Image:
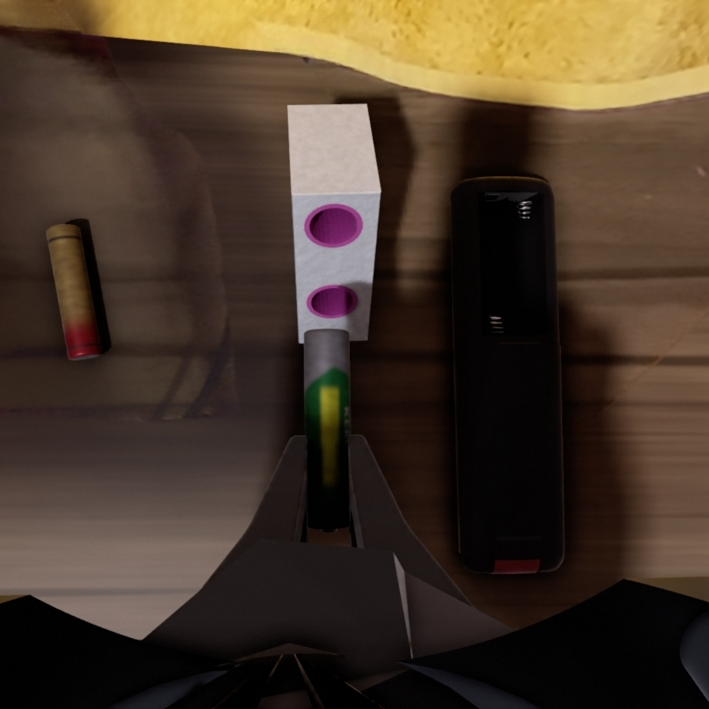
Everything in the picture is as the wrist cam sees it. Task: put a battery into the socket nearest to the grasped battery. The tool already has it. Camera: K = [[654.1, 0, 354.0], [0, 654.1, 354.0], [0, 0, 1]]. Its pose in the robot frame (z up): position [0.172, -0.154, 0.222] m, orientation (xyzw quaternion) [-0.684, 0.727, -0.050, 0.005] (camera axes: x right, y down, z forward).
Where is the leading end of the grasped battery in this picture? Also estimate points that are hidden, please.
(326, 330)
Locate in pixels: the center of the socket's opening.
(333, 226)
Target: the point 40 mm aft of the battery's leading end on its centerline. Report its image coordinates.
(328, 511)
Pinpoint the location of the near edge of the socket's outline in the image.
(332, 207)
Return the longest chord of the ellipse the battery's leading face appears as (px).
45 px
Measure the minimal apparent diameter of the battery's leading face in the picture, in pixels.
6 px
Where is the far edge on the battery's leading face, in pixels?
(328, 333)
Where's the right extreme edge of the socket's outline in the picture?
(357, 224)
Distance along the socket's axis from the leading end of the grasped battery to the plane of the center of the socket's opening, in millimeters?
28.0 mm
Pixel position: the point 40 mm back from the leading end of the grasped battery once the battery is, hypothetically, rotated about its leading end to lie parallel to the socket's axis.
(339, 496)
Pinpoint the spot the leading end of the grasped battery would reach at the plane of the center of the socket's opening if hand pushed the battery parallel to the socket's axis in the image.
(319, 242)
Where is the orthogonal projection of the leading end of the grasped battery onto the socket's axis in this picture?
(342, 315)
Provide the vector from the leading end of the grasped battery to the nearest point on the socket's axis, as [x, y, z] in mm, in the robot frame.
[2.7, -3.5, 4.4]
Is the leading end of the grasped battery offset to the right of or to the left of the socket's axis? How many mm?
Left, 3.8 mm
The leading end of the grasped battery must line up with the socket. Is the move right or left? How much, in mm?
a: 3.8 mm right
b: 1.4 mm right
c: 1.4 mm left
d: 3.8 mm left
a
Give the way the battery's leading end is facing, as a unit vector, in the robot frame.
[1.00, -0.05, -0.01]
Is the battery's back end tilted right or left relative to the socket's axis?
Left
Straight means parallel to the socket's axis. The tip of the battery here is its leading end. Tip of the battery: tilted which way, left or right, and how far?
4° to the right
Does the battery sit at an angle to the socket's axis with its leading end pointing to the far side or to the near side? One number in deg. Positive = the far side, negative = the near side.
-31
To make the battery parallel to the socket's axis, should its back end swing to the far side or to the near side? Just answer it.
Near side
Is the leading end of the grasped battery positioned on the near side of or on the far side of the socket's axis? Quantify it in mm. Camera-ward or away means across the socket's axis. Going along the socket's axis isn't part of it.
Far side, 5.0 mm
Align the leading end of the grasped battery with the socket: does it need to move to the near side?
Yes
